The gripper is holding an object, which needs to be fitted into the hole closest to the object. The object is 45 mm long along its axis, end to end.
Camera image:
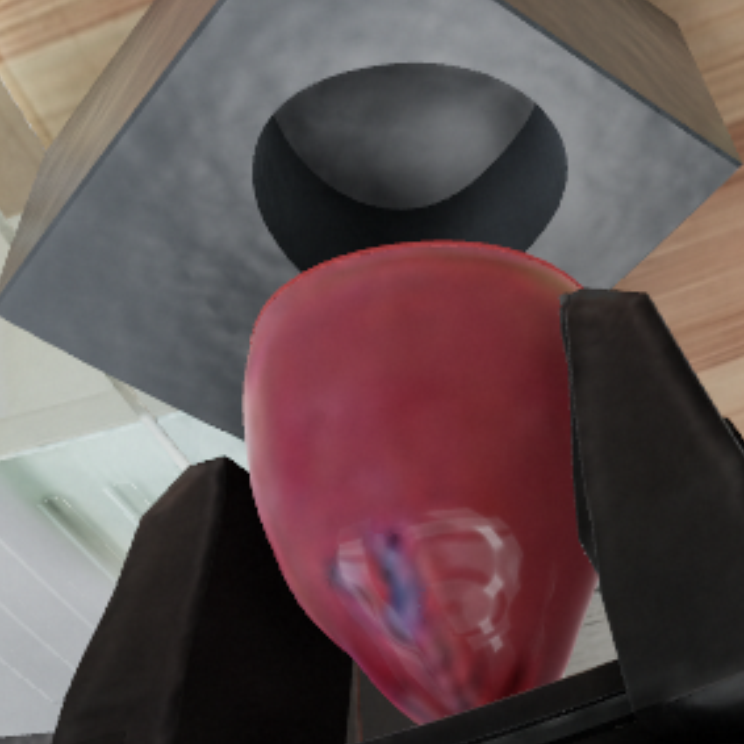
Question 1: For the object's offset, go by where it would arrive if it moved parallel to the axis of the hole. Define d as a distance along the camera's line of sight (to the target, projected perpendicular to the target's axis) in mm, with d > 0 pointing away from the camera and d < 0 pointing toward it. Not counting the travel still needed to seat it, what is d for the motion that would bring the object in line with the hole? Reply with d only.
-2

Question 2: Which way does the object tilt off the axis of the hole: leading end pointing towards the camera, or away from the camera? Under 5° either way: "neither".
neither

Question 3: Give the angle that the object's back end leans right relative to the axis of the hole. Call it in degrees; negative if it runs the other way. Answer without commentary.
+0.2
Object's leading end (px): (427,377)
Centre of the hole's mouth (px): (408,197)
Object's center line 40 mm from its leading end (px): (456,681)
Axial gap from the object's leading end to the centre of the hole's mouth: 32 mm
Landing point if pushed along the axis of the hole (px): (415,210)
